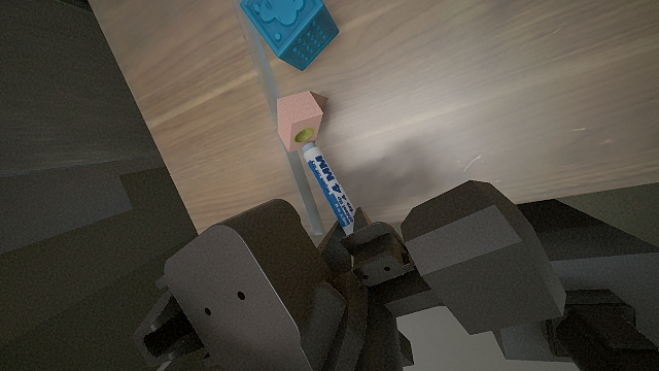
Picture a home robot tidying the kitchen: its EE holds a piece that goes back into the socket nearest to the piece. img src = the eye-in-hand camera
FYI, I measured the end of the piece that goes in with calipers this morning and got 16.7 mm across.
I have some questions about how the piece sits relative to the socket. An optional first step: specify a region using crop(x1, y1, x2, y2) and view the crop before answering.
crop(270, 100, 380, 210)
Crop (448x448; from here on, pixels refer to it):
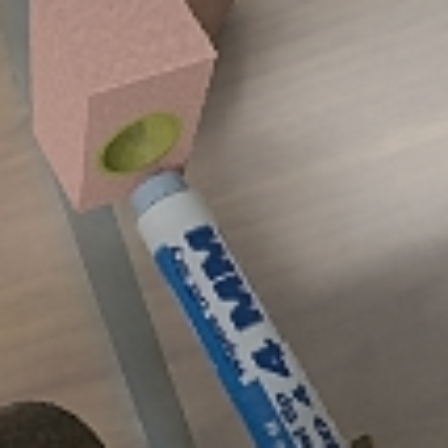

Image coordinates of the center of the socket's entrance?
[139, 145]

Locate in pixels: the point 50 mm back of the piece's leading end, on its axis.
[253, 360]

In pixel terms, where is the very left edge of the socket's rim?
[103, 166]

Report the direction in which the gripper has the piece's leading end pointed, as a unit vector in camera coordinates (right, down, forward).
[-0.49, -0.86, 0.15]

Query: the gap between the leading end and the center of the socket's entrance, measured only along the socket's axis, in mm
1.5 mm

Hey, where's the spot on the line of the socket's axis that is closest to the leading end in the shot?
[143, 150]

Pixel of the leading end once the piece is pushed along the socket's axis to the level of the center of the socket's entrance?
[145, 170]

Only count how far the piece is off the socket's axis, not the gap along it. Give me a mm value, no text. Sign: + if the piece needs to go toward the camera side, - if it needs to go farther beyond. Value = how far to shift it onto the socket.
11.5

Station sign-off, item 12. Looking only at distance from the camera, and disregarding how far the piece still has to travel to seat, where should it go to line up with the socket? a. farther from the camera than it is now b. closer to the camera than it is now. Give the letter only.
b

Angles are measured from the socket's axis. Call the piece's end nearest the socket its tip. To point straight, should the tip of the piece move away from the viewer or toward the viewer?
away

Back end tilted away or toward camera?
away
